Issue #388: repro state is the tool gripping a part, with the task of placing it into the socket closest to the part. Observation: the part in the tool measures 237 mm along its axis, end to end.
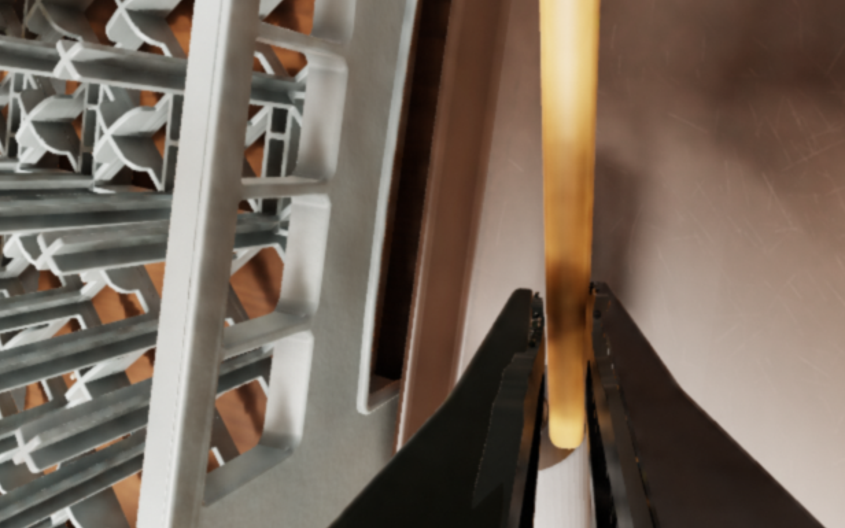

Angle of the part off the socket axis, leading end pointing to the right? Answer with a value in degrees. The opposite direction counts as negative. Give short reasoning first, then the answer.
Leading end at (566, 435)
50 mm back along its center line: (568, 242)
If it were straight, that would be at (561, 239)
The difference has a component of 6.1 px to the right
At about 6.16 px/mm, that's 6.1 / 6.16 = 1.0 mm
Its tail end leans asin(1.0 / 50) = 1° that way, so its leading end points to the left
Answer: -1
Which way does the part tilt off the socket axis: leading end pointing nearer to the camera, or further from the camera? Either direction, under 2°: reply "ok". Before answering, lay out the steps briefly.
If it were straight, the part would be seen about 35° from end-on
It's seen about 34° from end-on
Its tail end leans 35 - 34 = 1° nearer to the camera, so its leading end points further from the camera
Answer: ok
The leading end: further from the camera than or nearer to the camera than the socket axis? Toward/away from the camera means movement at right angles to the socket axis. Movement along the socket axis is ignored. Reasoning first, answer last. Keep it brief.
Leading end at (566, 435), socket at (525, 412)
Gap along the axis ≈ 0.1 mm
Pushed straight in, it lands at (566, 435)
Its miss has a component of 25.4 px nearer to the camera
Scale that way ≈ 4.23 px/mm
Offset = 25.4 / 4.23 = 6.0 mm
Answer: Nearer
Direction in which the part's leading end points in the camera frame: [0.02, 0.86, 0.51]
